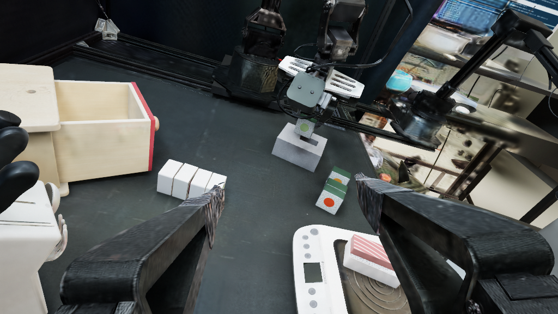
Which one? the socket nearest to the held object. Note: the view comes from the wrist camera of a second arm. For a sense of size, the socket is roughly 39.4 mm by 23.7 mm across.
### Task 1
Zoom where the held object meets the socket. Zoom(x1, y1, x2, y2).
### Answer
zoom(240, 90, 340, 190)
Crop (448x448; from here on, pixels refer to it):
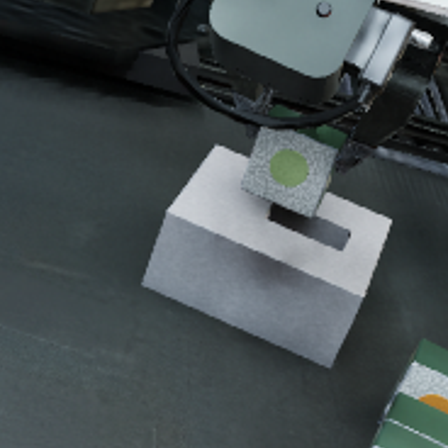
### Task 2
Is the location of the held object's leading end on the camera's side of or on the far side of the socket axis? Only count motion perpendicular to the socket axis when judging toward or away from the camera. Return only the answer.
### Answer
Far side
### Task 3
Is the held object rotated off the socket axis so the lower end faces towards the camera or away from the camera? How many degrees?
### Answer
Towards, 0.2 degrees
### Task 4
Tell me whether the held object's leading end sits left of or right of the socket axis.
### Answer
Left
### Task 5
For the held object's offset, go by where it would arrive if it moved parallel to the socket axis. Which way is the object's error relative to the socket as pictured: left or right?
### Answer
Left
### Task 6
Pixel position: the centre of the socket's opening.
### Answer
(308, 224)
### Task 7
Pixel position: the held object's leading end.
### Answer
(280, 195)
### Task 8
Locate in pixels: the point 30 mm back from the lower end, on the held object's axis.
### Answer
(301, 140)
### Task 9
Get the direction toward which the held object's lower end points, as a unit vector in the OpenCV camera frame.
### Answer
[-0.28, 0.80, 0.54]
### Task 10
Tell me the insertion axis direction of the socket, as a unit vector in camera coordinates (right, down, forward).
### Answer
[-0.29, 0.79, 0.54]
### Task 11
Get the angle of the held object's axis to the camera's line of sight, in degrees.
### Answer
63.5 degrees
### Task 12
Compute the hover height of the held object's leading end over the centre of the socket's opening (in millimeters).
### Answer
1 mm
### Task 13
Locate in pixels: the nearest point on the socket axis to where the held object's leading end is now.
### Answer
(309, 222)
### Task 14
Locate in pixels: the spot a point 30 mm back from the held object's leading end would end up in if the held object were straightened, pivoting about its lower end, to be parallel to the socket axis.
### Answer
(302, 141)
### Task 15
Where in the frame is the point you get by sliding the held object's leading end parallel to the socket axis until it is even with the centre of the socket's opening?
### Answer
(279, 198)
